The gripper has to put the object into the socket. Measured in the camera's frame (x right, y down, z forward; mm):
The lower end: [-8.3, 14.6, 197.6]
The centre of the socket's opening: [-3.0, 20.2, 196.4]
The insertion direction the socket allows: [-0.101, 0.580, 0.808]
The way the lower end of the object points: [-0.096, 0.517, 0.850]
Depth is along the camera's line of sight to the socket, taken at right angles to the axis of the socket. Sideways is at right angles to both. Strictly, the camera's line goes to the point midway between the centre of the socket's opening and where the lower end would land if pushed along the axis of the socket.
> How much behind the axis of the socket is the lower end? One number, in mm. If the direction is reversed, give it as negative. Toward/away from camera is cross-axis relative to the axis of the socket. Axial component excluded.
+5

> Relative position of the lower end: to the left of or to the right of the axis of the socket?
Left

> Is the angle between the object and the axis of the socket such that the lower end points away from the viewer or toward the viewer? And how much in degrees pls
Away, 4°
